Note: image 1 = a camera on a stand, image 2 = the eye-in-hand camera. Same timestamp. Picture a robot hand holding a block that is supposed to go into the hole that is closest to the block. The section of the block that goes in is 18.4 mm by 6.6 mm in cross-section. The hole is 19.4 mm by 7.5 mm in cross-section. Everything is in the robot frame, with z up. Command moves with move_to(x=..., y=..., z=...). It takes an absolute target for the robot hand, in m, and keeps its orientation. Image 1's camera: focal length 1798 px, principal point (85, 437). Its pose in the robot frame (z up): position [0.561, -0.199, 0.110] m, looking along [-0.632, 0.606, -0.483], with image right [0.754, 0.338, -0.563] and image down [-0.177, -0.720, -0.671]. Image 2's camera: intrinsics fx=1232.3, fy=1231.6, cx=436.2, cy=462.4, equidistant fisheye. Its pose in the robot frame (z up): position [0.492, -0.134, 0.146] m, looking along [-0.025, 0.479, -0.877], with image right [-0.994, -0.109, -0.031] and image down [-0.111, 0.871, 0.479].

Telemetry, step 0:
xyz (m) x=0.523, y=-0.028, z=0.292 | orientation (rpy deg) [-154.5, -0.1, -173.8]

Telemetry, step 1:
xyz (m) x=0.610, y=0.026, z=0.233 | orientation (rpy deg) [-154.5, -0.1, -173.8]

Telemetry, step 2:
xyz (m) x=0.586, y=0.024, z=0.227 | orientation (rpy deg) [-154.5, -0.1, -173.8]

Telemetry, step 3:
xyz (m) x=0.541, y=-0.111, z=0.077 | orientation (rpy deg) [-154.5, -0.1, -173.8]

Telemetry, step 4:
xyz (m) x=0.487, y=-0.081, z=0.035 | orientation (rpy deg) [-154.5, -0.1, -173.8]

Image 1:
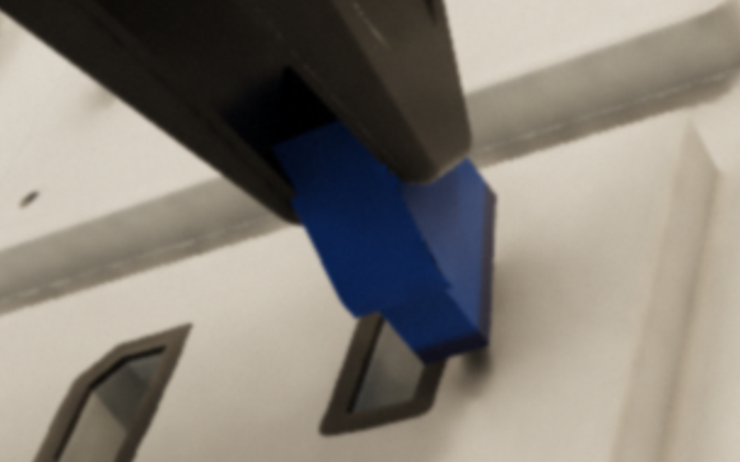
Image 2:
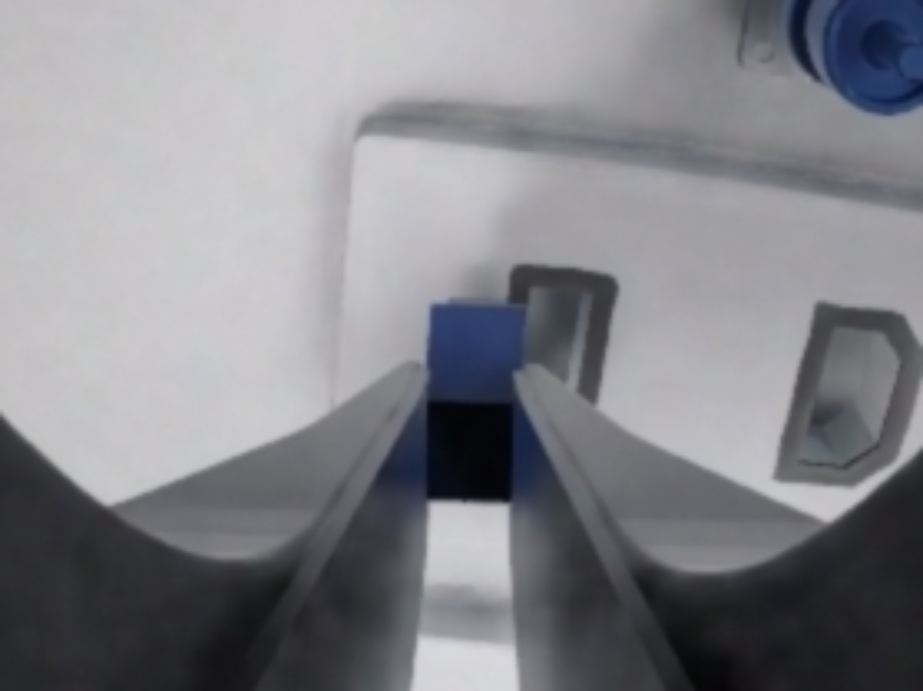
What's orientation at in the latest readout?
[-154.5, -0.1, -173.8]
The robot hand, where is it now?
x=0.487, y=-0.081, z=0.035
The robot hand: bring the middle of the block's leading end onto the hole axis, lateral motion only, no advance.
move_to(x=0.478, y=-0.081, z=0.035)
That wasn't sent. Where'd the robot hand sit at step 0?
x=0.523, y=-0.028, z=0.292
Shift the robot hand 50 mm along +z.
move_to(x=0.487, y=-0.081, z=0.085)
